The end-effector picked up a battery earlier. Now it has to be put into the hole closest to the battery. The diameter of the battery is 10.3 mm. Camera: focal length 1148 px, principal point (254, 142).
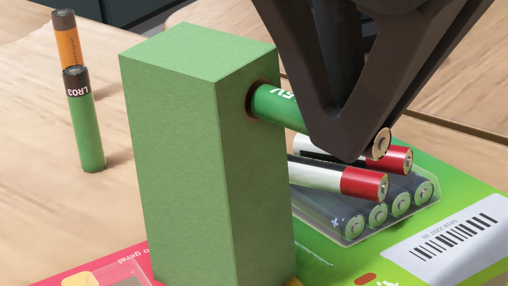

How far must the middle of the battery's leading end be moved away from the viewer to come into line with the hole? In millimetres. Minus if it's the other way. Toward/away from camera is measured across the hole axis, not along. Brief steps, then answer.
Leading end at (260, 100), hole at (258, 99)
Gap along the axis ≈ 0.5 mm
Pushed straight in, it lands at (259, 99)
Its miss has a component of 0.9 px away from the viewer
Scale that way ≈ 2.04 px/mm
Offset = 0.9 / 2.04 = 0.4 mm
So: -0.4
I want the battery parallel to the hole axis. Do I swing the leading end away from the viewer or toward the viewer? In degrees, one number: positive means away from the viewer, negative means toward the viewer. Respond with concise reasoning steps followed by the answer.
If it were straight, the battery would be seen about 53° from end-on
It's seen about 55° from end-on
Its back end leans 55 - 53 = 2° away from the viewer, so its leading end points toward the viewer
So: 2
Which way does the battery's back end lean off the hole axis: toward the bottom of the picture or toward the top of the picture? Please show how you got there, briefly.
Leading end at (260, 100)
30 mm back along its center line: (342, 129)
If it were straight, that would be at (341, 124)
The difference has a component of 5.0 px toward the bottom of the picture
At about 3.55 px/mm, that's 5.0 / 3.55 = 1.4 mm
Its back end leans asin(1.4 / 30) = 3° that way, so its leading end points toward the top of the picture
So: down
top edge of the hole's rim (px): (264, 79)
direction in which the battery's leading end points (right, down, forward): [-0.77, -0.30, 0.56]
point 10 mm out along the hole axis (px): (284, 106)
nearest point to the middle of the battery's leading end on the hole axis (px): (259, 99)
